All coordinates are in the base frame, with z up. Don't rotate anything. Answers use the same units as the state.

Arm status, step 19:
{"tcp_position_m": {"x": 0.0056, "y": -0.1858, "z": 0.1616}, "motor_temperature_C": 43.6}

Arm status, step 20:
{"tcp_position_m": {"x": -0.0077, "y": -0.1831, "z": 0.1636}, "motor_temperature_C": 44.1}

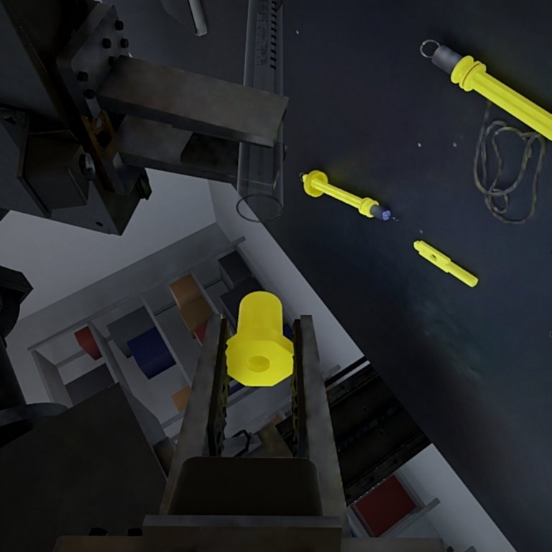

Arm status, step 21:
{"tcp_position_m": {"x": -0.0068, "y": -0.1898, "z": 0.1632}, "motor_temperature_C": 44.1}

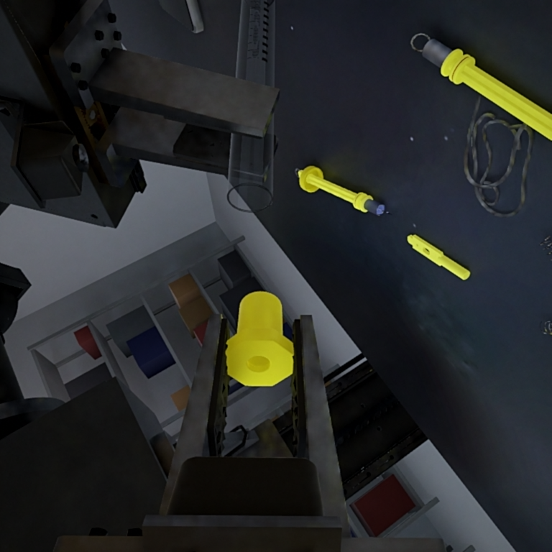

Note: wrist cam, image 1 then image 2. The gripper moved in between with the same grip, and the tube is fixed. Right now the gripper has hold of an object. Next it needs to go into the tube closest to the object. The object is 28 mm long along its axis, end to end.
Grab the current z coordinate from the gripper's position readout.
0.1632 m
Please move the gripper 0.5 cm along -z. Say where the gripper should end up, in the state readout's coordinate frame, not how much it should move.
{"x": -0.0068, "y": -0.1898, "z": 0.1582}
